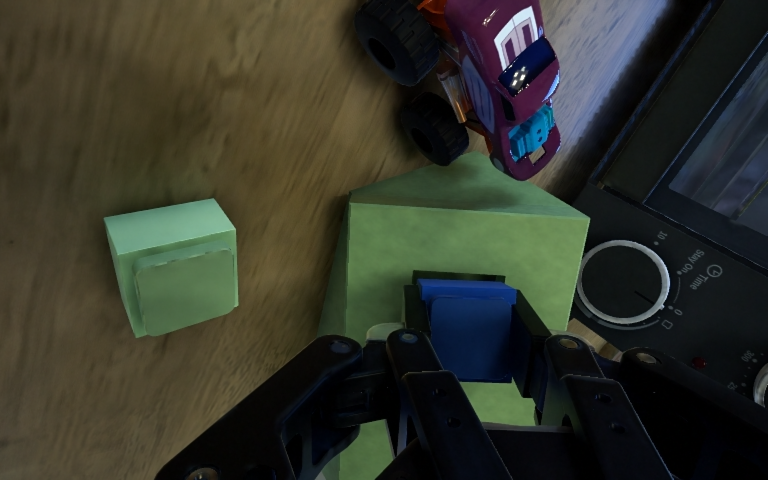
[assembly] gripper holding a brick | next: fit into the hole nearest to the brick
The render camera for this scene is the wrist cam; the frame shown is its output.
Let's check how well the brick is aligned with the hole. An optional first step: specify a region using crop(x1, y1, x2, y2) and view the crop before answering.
crop(360, 220, 530, 390)
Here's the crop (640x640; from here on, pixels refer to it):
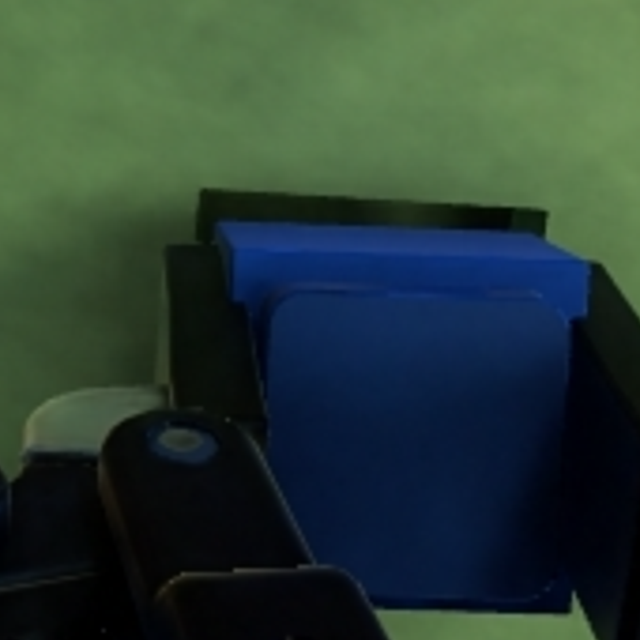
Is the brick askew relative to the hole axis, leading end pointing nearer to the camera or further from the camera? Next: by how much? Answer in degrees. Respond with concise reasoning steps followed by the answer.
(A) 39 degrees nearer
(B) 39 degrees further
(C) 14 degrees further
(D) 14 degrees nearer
Leading end at [365, 385]
20 mm back along its center line: [404, 435]
If it were straight, that would be at [399, 492]
The difference has a component of 49.3 px nearer to the camera
At about 9.77 px/mm, that's 49.3 / 9.77 = 5.0 mm
Its tail end leans asin(5.0 / 20) = 14° that way, so its leading end points further from the camera
So: C
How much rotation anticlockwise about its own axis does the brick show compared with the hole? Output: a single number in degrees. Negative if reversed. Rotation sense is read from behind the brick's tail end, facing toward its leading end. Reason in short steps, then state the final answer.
Across its leading end, its midline runs from [206, 379] to [523, 390]
Matched to the hole, that would run from [207, 375] to [523, 394]
So it's rolled about 1° anticlockwise
So: 1
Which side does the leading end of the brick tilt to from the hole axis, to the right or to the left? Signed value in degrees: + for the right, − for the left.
-6
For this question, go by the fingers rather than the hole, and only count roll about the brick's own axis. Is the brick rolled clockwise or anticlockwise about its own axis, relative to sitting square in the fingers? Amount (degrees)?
0 degrees
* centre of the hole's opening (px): [354, 357]
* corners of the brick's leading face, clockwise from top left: [213, 220], [531, 232], [515, 548], [200, 537]
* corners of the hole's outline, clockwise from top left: [199, 188], [549, 209], [499, 515], [171, 496]
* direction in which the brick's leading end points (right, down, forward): [-0.01, -0.04, 1.00]
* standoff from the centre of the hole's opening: 6.3 mm
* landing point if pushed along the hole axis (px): [356, 356]
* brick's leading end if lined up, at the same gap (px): [363, 386]
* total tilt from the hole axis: 16 degrees
